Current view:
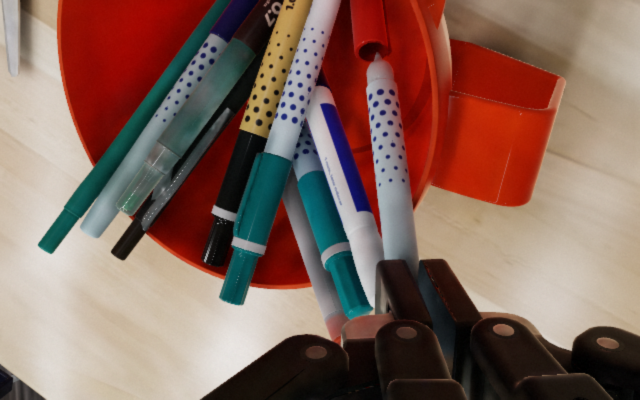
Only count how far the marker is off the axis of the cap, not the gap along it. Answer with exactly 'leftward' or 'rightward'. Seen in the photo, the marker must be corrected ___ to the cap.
leftward
